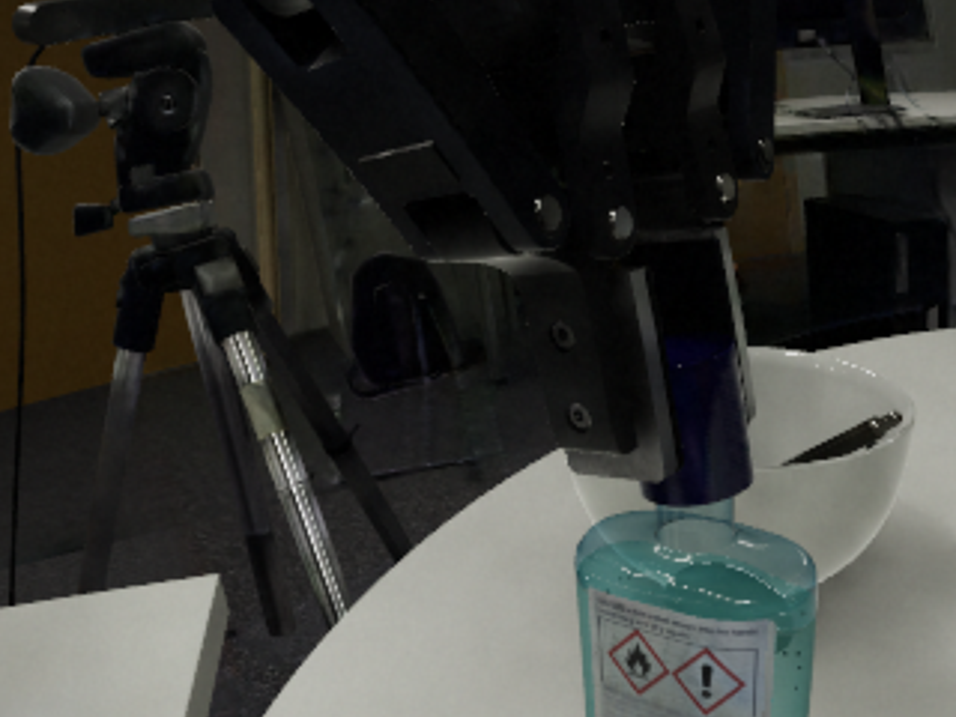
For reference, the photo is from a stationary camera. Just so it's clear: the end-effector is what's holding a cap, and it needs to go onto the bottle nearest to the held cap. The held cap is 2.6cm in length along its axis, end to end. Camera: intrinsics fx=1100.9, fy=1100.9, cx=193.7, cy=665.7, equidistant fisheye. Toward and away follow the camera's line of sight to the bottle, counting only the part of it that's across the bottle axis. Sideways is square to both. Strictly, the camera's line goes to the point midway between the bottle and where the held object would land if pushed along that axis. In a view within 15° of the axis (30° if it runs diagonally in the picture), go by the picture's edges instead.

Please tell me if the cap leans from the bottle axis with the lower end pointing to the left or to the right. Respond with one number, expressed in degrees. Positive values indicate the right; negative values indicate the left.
7
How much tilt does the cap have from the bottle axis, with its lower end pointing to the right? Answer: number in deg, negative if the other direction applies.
7
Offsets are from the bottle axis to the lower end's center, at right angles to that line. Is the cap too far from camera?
Yes
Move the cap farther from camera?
No
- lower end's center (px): [697, 483]
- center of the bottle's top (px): [697, 534]
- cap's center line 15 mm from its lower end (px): [684, 408]
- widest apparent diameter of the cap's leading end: 116 px
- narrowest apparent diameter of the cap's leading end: 43 px
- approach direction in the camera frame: [0.23, 0.85, 0.48]
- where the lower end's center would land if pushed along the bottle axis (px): [699, 529]
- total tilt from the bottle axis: 7 degrees
